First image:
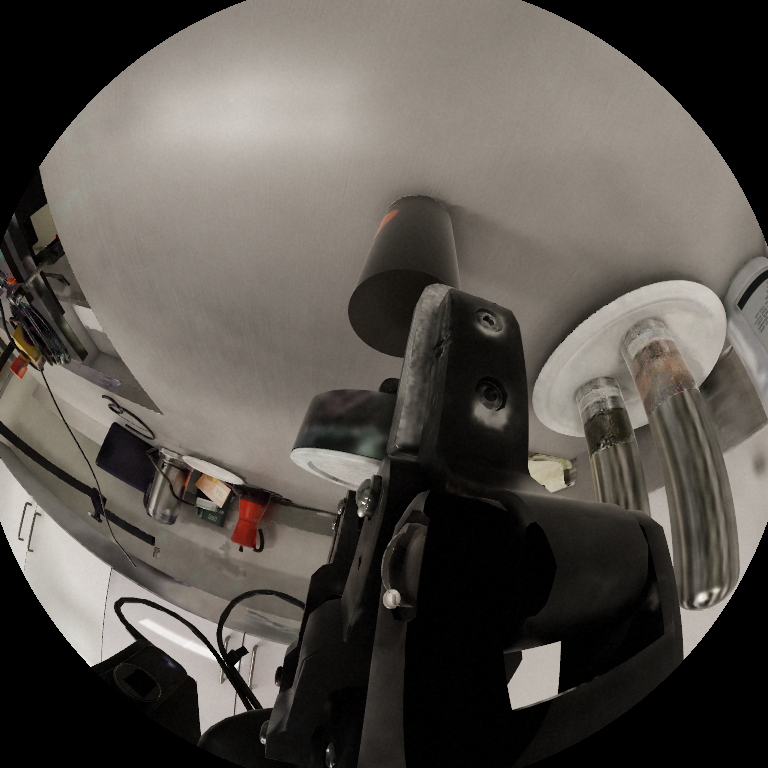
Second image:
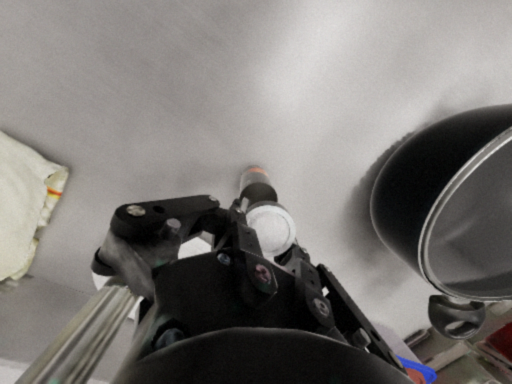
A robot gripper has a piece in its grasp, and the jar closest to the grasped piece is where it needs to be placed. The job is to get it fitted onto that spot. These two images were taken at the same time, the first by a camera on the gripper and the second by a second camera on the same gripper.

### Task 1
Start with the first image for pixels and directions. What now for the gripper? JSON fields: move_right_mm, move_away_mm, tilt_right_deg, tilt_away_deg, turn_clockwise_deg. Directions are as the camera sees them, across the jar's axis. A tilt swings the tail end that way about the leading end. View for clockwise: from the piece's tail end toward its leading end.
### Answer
{"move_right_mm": -0.2, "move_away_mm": 3.5, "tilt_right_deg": 5, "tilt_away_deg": -6, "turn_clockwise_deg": 0}
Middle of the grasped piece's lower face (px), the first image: (390, 433)
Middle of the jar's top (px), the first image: (405, 319)
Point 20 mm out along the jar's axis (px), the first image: (399, 363)
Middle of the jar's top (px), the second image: (258, 201)
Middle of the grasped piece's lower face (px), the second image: (266, 225)
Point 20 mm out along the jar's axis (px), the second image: (260, 209)
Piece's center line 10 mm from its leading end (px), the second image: (267, 230)
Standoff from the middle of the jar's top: 44.9 mm
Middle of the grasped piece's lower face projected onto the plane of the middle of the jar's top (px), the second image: (261, 202)
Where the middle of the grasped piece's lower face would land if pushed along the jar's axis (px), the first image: (406, 312)
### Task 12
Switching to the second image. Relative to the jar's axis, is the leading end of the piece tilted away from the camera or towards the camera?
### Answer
Away
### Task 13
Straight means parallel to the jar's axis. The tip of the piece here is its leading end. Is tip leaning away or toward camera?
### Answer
away
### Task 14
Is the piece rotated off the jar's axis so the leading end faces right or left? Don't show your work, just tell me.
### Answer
Right
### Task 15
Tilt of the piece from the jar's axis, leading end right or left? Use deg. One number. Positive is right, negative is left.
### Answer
2.2
